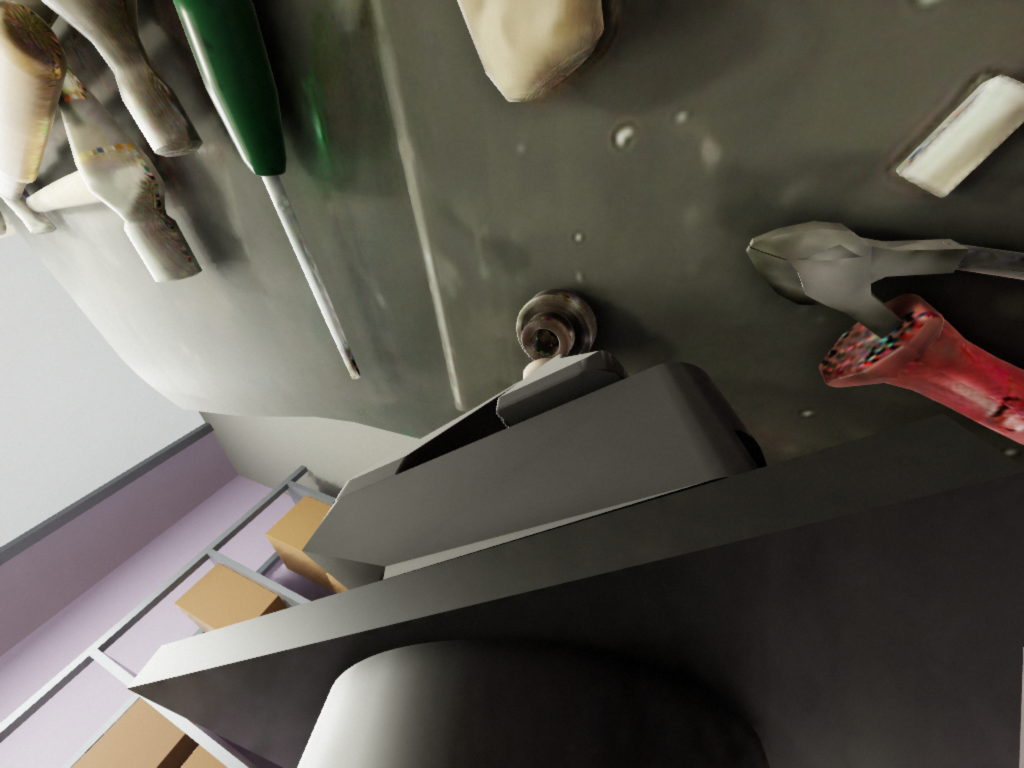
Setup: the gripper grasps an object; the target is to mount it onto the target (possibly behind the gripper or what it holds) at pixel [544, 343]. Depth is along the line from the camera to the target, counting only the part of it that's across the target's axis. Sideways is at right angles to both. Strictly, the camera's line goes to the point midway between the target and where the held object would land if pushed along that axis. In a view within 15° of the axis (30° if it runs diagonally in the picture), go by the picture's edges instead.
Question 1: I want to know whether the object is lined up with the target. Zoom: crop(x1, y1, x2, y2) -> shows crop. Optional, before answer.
crop(500, 290, 640, 430)
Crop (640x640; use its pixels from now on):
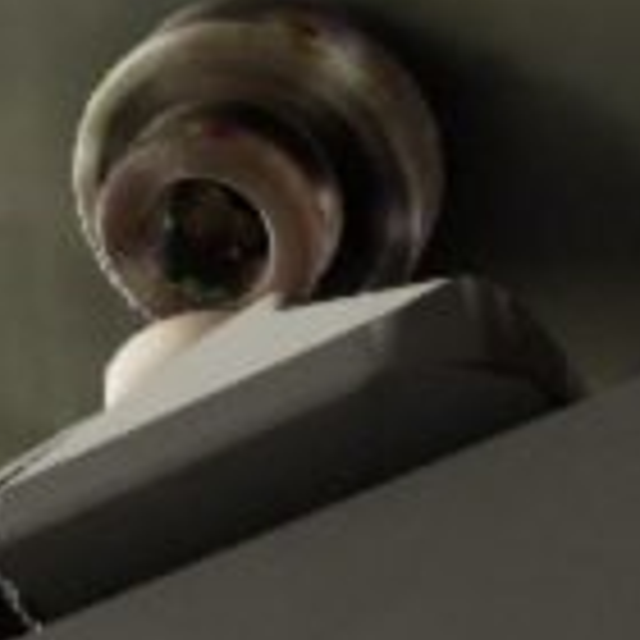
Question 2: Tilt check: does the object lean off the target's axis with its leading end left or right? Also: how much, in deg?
left, 29.5°
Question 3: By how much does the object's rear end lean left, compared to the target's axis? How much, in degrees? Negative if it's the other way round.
-29.5
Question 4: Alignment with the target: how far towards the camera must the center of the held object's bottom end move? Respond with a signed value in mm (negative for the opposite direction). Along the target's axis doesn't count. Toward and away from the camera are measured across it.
7
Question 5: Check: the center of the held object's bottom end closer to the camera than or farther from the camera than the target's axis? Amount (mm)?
farther, 7 mm
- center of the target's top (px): [202, 243]
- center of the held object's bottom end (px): [202, 375]
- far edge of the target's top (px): [149, 323]
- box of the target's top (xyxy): [92, 134, 317, 344]
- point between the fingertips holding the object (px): [222, 422]
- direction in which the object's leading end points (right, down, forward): [-0.07, -0.73, 0.68]
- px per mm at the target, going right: 12.4
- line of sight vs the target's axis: 33.4°
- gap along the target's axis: 5 mm
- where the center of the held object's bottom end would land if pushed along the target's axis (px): [223, 343]
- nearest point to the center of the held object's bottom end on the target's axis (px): [180, 273]
